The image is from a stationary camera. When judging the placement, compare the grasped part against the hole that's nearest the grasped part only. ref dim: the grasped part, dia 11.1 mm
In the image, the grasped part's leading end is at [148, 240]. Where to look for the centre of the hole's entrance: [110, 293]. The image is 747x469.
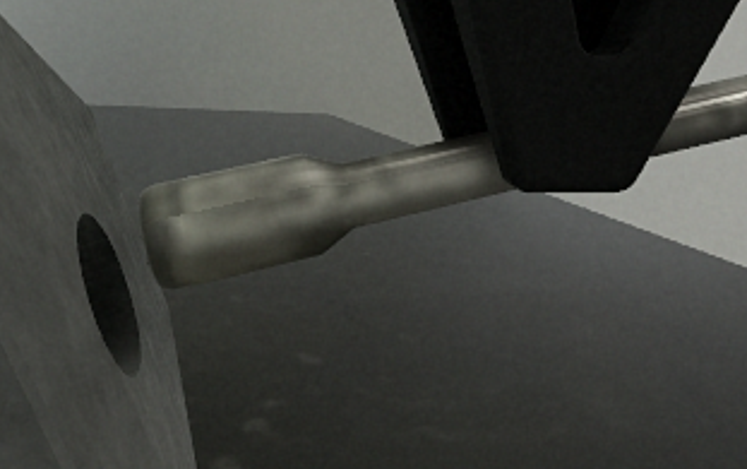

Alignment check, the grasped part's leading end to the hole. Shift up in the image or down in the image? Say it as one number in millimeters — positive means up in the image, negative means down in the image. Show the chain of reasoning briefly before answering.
Leading end at [148, 240], hole at [110, 293]
Gap along the axis ≈ 5.0 mm
Pushed straight in, it lands at [100, 256]
Its miss has a component of 38.0 px up in the image
Scale that way ≈ 9.89 px/mm
Offset = 38.0 / 9.89 = 3.8 mm
So: -3.8
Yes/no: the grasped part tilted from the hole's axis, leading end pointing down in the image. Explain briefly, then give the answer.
Leading end at [148, 240]
50 mm back along its center line: [585, 141]
If it were straight, that would be at [578, 95]
The difference has a component of 45.3 px down in the image
At about 8.62 px/mm, that's 45.3 / 8.62 = 5.3 mm
Its tail end leans asin(5.3 / 50) = 6° that way, so its leading end points up in the image
So: No
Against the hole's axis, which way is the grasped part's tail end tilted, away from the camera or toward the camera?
Away
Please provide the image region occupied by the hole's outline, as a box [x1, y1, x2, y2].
[76, 212, 141, 377]
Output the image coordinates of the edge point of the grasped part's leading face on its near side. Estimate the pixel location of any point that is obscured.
[140, 242]
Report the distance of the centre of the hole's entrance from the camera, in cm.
7.9 cm
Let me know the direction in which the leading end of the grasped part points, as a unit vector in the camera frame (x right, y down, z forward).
[-0.96, 0.20, -0.20]
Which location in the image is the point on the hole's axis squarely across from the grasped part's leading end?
[159, 276]
